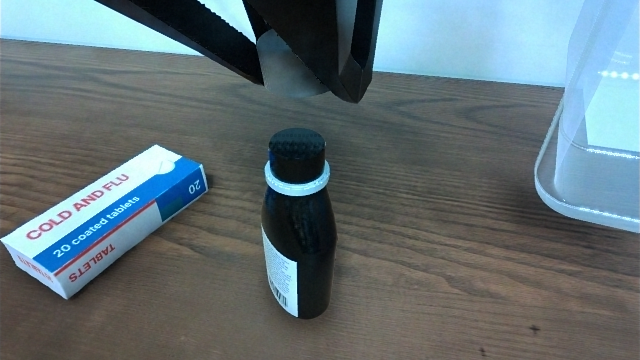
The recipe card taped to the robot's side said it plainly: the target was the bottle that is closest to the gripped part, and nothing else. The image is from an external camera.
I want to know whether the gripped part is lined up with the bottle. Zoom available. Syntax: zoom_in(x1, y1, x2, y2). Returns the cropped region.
zoom_in(250, 40, 410, 200)
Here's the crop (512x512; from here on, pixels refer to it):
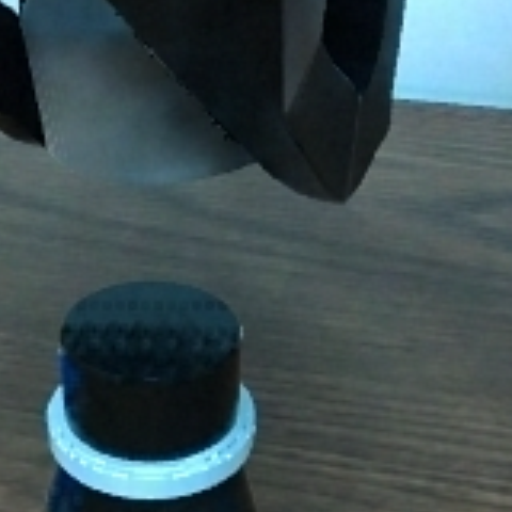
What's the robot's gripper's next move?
Tilt the gripped part's back end 8° to the right, pivoting on its lower end. Move the gripped part 3.4 mm to the left and 4.9 mm further from the camera. Then slide it straight on.
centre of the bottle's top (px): [150, 326]
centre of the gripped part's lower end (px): [177, 120]
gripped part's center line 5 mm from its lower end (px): [171, 78]
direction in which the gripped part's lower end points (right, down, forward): [0.11, 0.74, 0.66]
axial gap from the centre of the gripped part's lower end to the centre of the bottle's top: 31.4 mm
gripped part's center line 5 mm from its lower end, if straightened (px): [178, 77]
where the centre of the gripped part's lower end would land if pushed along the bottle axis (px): [176, 347]
